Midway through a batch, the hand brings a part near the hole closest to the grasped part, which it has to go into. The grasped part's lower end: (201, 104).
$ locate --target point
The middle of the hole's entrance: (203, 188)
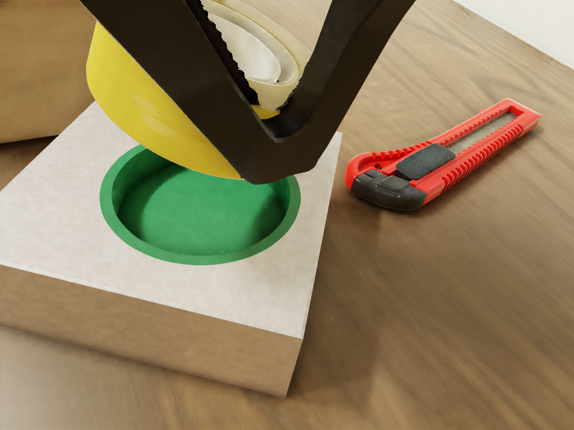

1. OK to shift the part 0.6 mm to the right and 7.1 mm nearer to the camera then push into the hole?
Not yet. That move goes the wrong way. Tilt the part's top 21° to the left, pivoting on its lower end. Shift the part 0.6 mm to the right and 7.1 mm further from the camera. Then guide it straight in.
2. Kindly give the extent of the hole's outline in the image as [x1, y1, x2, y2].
[112, 136, 289, 255]
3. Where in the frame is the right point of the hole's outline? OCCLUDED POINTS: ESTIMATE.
(289, 188)
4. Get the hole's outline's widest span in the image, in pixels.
178
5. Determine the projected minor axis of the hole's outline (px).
119
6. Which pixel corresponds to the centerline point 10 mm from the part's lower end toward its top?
(216, 70)
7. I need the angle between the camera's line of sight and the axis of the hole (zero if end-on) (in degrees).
48
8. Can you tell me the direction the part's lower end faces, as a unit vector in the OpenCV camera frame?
[-0.47, 0.66, 0.58]
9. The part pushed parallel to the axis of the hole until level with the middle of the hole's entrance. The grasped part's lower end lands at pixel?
(202, 203)
